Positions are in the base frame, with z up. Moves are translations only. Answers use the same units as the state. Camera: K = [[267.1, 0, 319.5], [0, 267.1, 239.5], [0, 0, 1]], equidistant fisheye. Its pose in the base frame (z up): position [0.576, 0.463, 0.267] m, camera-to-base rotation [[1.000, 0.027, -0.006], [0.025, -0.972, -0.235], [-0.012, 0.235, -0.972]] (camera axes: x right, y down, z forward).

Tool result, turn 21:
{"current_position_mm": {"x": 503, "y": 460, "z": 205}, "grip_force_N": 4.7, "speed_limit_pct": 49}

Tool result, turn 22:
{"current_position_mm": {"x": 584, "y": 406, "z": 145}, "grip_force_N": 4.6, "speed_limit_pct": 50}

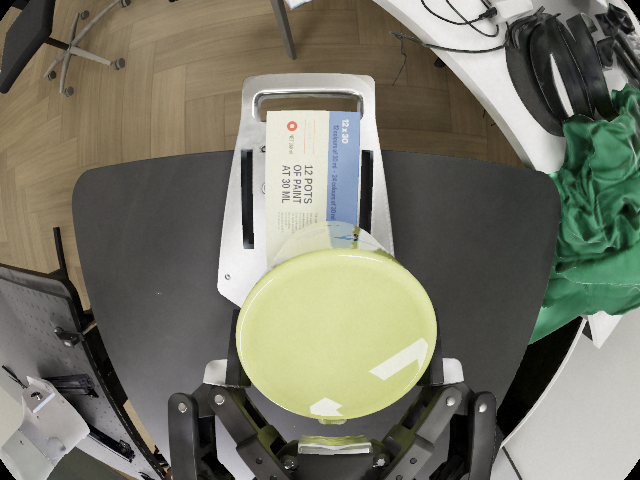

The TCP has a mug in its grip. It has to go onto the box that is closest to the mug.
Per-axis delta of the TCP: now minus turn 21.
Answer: {"x": 81, "y": -54, "z": -60}
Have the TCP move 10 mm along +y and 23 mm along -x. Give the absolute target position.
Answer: {"x": 561, "y": 416, "z": 145}
